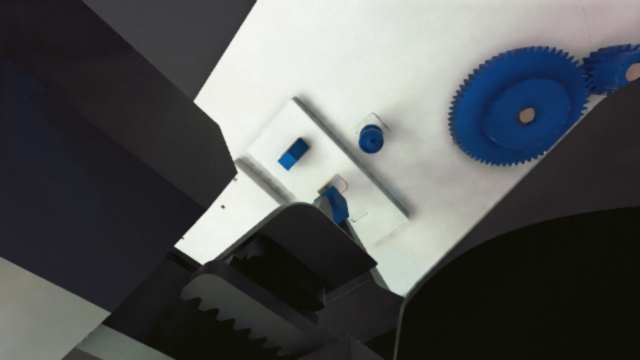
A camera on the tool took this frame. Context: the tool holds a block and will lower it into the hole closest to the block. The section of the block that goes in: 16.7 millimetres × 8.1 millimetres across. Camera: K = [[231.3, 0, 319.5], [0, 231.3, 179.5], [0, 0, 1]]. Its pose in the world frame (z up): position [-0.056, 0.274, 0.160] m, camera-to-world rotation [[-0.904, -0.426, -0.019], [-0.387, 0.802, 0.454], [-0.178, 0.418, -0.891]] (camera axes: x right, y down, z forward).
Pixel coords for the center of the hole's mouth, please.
(332,189)

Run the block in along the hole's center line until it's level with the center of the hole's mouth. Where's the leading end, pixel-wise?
(330,187)

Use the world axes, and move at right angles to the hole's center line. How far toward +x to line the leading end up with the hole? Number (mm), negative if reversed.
-2.4

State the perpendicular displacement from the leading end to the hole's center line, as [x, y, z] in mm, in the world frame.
[-2.4, 0.8, 0.0]

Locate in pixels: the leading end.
(327,196)

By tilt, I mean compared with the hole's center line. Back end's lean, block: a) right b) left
a

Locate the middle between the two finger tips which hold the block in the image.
(325,208)

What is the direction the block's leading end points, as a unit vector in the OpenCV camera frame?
[0.02, -0.45, 0.89]

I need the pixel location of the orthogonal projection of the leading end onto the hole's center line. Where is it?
(330,199)

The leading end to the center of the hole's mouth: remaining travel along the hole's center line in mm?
14.0 mm

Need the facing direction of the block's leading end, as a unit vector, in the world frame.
[0.16, 0.04, -0.99]

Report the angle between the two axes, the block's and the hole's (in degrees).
9.2
